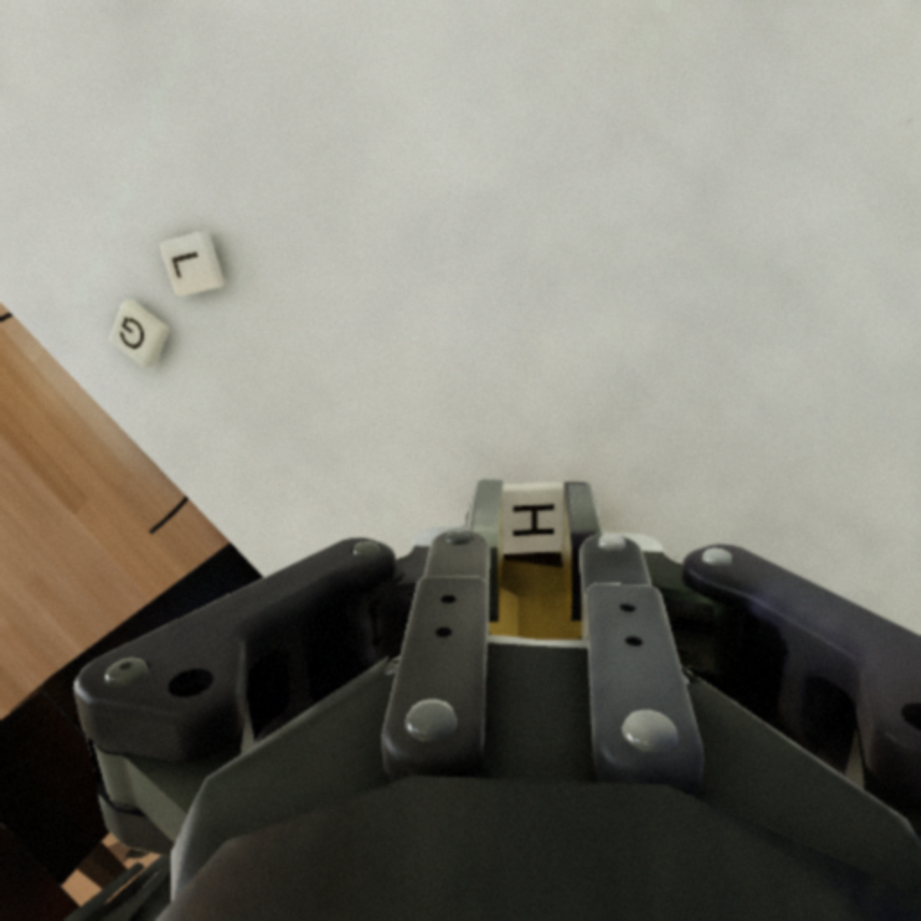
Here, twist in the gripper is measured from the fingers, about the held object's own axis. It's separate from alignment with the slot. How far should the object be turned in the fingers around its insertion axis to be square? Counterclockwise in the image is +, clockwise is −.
-8°
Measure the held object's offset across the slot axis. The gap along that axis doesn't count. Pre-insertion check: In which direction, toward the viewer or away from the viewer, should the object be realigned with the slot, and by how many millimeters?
Toward the viewer, 3 mm
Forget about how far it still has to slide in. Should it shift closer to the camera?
Yes
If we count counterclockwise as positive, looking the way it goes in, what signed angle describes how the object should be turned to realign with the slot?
-20°
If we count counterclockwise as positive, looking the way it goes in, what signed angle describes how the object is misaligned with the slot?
20°
